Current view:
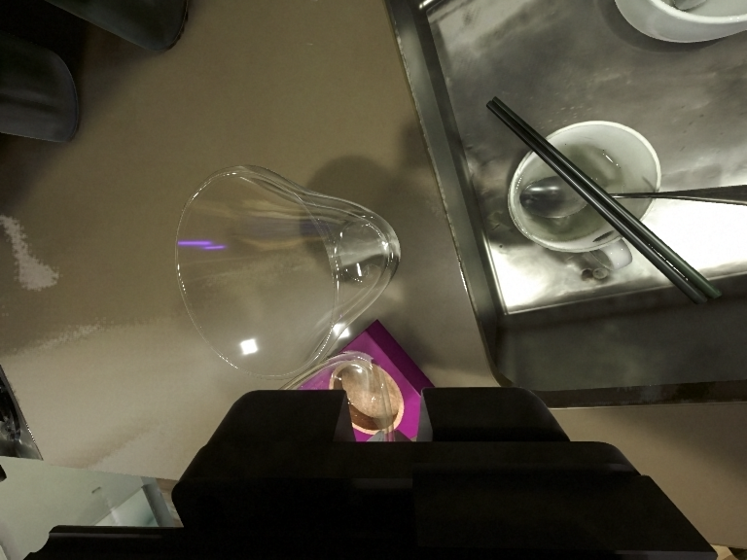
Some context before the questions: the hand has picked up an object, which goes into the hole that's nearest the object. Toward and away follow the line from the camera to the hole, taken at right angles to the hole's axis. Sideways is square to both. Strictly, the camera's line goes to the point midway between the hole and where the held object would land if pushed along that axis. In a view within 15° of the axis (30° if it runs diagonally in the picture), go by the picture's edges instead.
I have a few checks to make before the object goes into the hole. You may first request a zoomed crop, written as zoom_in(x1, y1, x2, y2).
zoom_in(280, 270, 460, 450)
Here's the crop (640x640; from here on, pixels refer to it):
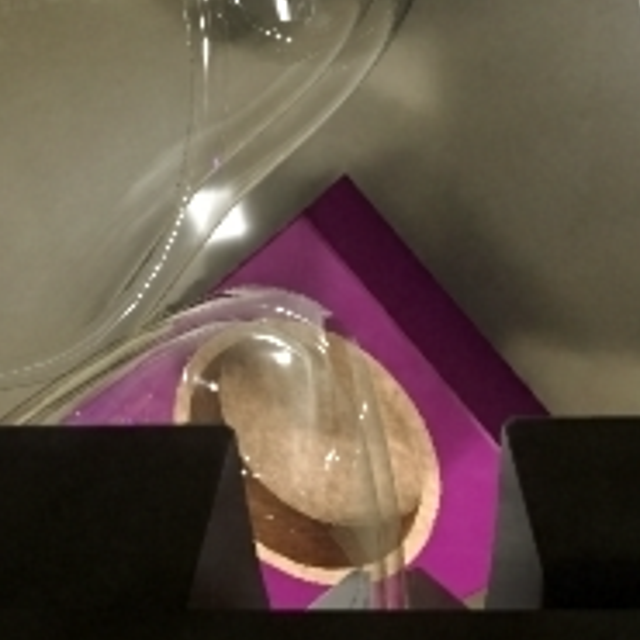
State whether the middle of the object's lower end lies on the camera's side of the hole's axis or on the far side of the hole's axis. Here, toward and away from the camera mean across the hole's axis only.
camera's side
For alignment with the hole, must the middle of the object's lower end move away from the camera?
yes
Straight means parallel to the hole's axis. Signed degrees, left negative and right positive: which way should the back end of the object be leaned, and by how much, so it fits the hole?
-9.2°
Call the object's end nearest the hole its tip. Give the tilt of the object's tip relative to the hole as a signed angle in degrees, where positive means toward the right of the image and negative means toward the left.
-9.2°
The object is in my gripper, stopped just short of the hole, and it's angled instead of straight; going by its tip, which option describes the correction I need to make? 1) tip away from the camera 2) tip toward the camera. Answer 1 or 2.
2
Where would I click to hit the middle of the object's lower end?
x=265, y=383
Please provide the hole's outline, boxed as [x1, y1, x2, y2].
[188, 335, 422, 569]
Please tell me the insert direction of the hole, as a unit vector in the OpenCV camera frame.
[0.38, -0.20, 0.90]
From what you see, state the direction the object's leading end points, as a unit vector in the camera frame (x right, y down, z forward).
[0.17, -0.17, 0.97]
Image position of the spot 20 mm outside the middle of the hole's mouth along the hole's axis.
x=258, y=513
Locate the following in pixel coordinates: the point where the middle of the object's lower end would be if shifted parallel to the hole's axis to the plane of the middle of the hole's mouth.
x=277, y=369
